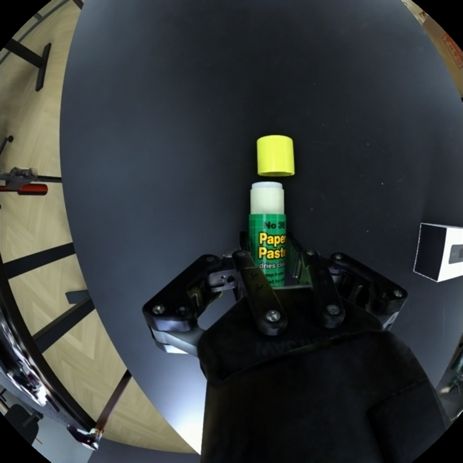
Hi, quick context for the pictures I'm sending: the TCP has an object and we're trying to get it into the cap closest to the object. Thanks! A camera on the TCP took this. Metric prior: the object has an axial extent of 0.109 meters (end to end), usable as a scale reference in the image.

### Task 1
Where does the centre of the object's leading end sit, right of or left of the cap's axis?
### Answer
left
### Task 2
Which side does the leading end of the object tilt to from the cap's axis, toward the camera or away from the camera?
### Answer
away
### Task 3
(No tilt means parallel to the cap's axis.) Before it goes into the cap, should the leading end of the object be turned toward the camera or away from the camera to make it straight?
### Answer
toward
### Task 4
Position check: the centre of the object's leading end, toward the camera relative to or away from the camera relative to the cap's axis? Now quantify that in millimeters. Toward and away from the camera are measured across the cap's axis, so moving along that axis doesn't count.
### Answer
Can't tell exactly from this view: probably between 8.0 mm toward and 17.0 mm away. A closer look or another angle would help.
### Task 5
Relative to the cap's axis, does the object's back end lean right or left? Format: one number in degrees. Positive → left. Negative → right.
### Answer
0
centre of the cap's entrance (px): (276, 174)
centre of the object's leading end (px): (267, 184)
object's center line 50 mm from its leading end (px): (267, 245)
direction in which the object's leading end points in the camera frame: [0.00, -1.00, -0.05]
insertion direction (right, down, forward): [-0.02, -0.99, -0.14]
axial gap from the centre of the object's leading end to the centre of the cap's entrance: 8.7 mm
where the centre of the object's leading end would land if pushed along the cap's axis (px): (266, 173)
